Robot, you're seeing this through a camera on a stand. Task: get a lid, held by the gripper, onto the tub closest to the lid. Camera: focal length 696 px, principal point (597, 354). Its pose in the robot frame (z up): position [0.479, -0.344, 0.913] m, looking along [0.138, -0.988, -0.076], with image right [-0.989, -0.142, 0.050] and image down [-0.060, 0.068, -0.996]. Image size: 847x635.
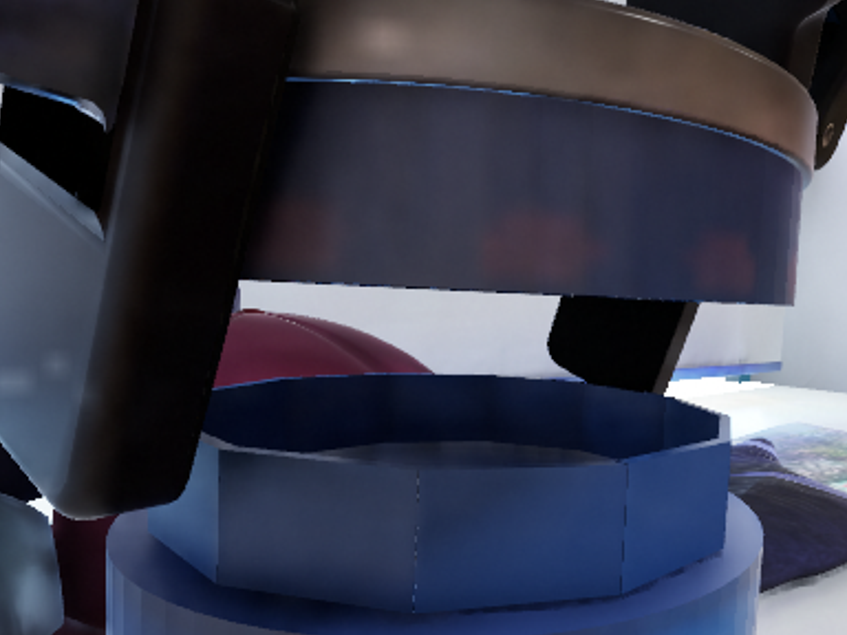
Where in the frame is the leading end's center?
(473, 291)

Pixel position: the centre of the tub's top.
(470, 402)

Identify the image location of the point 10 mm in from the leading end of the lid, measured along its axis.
(476, 205)

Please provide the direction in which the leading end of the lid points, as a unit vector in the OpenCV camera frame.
[-0.05, 1.00, 0.08]

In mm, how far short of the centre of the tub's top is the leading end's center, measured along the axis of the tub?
14 mm

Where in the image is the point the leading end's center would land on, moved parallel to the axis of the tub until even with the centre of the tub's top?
(469, 406)

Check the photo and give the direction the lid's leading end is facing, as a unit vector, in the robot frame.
[0.00, 0.00, -1.00]

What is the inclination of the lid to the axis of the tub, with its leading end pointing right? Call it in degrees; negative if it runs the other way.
0

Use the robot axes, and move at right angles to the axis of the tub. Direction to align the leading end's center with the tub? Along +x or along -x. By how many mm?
1 mm +x

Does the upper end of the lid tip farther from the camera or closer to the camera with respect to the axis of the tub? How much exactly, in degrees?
0 degrees

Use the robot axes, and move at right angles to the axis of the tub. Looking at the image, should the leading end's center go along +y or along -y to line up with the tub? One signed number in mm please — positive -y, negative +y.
3

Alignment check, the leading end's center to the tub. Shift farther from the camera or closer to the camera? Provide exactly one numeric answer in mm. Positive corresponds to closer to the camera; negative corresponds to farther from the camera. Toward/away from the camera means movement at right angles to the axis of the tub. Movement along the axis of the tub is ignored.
-3
